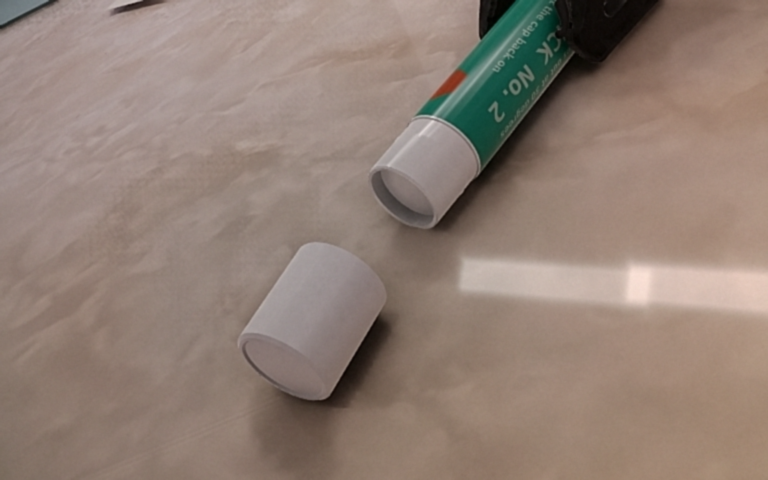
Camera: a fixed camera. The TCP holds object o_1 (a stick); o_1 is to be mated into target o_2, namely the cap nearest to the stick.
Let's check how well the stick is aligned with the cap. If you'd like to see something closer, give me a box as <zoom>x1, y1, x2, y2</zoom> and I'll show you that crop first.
<zoom>250, 20, 640, 410</zoom>
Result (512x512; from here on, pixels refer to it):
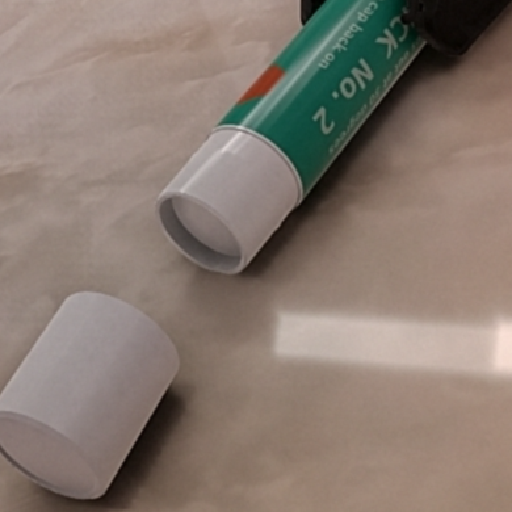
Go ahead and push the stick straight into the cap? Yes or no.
No. Swing the stick's back end 7 deg left and 8 deg away from the camera, pivoting on its leading end. Shift the stick 1.7 mm left. Then slide it straight in.
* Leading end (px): (198, 235)
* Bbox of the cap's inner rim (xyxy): [65, 295, 176, 379]
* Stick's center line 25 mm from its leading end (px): (281, 135)
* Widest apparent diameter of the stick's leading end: 112 px
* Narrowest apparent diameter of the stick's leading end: 53 px
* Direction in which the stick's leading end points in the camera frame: [-0.57, 0.70, -0.43]
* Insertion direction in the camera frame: [-0.44, 0.71, -0.55]
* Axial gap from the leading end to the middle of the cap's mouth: 23.8 mm
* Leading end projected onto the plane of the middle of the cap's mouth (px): (129, 346)
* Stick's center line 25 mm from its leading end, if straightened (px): (261, 137)
